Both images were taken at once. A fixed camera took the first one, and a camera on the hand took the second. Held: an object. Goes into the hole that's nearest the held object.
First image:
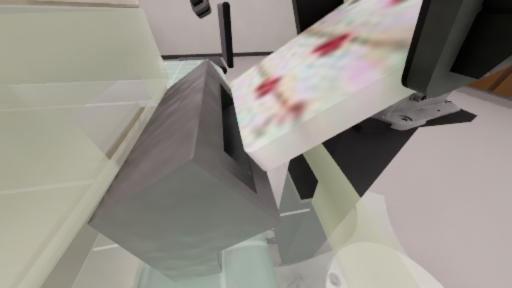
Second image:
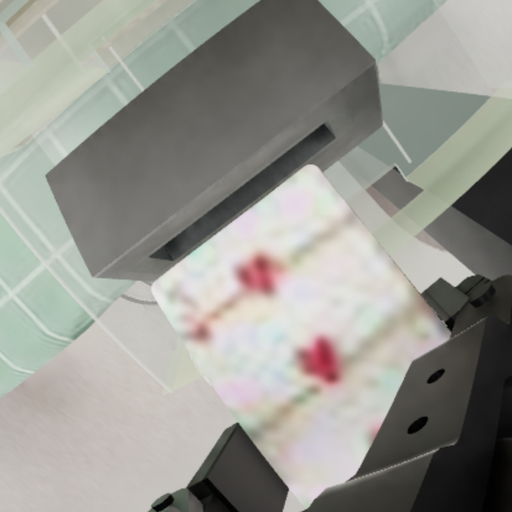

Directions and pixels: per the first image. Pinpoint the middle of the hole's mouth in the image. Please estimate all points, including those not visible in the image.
(232, 118)
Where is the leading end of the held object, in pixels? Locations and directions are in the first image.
(241, 118)
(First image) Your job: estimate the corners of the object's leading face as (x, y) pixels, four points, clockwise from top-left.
(228, 84), (240, 100), (263, 173), (244, 154)
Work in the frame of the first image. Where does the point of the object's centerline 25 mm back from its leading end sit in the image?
(291, 86)
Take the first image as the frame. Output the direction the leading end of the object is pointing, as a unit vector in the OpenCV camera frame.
[-0.85, 0.50, 0.19]
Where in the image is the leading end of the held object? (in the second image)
(232, 228)
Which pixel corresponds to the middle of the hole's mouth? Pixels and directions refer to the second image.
(244, 196)
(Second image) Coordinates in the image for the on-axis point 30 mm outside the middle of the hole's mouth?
(305, 283)
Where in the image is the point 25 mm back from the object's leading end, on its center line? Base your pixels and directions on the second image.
(284, 301)
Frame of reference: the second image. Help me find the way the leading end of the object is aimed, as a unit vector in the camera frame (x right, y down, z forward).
[-0.58, -0.73, 0.36]
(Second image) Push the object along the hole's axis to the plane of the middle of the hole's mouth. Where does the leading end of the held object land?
(221, 212)
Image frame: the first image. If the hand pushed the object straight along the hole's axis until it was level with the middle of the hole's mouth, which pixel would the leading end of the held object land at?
(231, 124)
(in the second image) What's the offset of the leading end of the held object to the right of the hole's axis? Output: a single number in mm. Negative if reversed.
-7.8
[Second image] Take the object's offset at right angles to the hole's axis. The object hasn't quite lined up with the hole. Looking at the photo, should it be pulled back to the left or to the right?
It should be pulled back to the right.
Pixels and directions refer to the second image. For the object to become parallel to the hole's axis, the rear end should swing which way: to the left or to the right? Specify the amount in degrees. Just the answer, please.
1° left
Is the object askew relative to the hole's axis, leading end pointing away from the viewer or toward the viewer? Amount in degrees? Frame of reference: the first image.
1° toward
